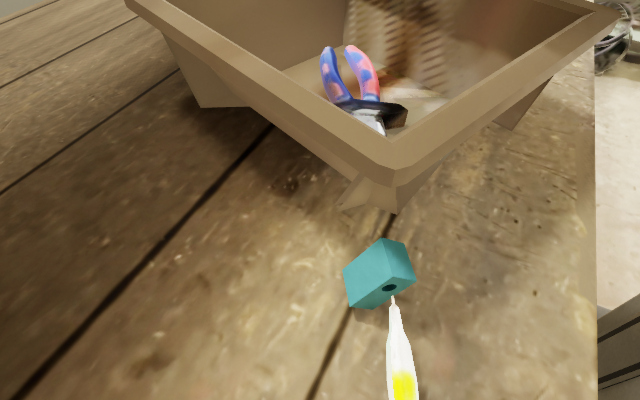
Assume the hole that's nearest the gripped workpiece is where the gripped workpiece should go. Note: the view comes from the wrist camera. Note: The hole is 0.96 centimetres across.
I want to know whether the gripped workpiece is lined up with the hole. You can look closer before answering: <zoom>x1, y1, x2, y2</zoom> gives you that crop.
<zoom>340, 260, 440, 360</zoom>
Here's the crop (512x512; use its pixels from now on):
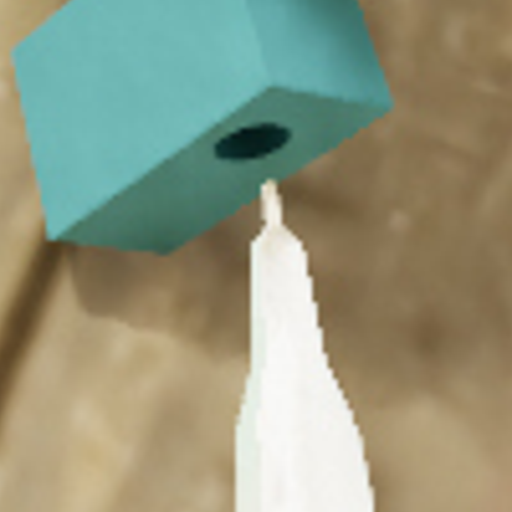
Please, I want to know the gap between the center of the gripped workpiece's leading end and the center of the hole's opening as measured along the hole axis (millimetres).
6
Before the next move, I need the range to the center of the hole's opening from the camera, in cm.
23.0 cm
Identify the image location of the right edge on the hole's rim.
(291, 133)
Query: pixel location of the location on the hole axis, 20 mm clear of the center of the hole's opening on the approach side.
(297, 302)
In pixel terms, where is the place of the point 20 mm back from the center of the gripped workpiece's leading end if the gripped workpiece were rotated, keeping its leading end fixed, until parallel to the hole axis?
(317, 351)
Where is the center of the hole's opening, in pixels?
(252, 143)
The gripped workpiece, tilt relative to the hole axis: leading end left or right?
Right
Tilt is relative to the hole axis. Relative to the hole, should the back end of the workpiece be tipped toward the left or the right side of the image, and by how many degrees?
Toward the right side, 9 degrees
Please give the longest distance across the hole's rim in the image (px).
79
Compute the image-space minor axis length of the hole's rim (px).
32
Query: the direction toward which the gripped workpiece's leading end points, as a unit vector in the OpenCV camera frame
[0.02, -0.78, 0.62]
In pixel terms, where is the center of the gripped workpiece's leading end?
(269, 184)
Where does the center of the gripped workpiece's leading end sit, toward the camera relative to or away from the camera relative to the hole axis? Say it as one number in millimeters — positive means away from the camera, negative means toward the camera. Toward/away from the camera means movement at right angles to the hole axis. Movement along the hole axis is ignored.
-2
